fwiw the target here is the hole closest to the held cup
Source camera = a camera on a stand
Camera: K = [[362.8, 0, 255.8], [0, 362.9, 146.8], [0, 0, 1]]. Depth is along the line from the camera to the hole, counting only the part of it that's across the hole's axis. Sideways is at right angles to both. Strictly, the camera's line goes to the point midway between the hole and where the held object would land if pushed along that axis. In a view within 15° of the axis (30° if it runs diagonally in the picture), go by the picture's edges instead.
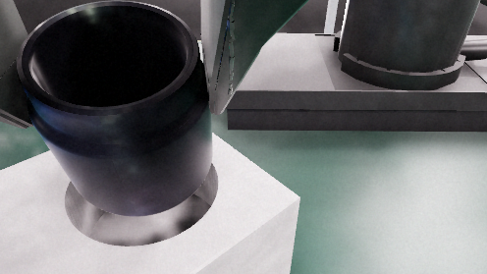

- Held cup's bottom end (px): [143, 154]
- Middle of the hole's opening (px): [144, 183]
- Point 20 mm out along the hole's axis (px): [129, 122]
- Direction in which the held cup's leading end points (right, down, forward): [-0.07, 0.59, 0.81]
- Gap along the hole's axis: 5.4 mm
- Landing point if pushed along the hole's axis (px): [147, 169]
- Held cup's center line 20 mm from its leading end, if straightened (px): [129, 90]
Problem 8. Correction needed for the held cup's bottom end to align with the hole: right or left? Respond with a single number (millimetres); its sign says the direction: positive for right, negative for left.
-1.6
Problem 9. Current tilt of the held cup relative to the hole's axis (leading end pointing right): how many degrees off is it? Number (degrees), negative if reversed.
3
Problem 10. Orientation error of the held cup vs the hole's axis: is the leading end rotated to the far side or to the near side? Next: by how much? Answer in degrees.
15 degrees to the far side
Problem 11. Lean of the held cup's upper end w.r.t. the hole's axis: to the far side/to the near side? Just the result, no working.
Near side
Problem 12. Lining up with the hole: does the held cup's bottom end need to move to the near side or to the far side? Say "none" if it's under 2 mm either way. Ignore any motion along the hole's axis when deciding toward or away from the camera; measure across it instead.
Near side
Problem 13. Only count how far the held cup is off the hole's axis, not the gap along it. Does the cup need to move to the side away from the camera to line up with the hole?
No
